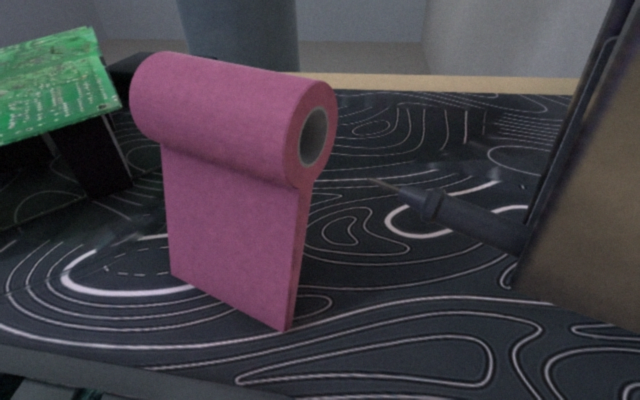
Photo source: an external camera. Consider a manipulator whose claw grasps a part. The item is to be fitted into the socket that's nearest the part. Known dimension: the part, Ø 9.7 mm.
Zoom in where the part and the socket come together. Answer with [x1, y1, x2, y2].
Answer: [250, 10, 500, 260]
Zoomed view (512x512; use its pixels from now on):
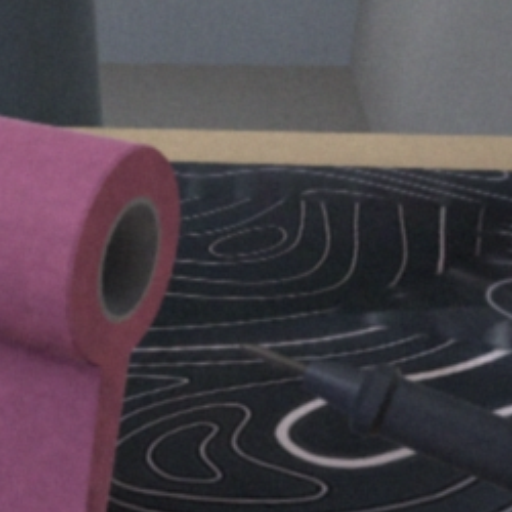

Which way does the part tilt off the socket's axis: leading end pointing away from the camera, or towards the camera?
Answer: Towards

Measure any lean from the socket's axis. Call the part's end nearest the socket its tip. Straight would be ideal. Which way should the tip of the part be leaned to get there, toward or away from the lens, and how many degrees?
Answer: Away from the lens, 4°

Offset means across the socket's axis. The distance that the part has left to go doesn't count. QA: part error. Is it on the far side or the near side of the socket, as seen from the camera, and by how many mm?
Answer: Far side, 4.6 mm

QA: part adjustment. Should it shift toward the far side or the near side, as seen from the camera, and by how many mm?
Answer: Near side, 4.6 mm
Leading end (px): (237, 343)
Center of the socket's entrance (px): (131, 261)
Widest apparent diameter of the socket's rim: 115 px
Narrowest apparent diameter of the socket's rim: 49 px
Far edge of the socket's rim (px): (153, 269)
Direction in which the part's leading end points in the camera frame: [-0.87, -0.39, 0.30]

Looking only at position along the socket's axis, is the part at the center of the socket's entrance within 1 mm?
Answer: No
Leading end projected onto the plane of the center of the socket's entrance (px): (131, 312)
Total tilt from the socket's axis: 7 degrees
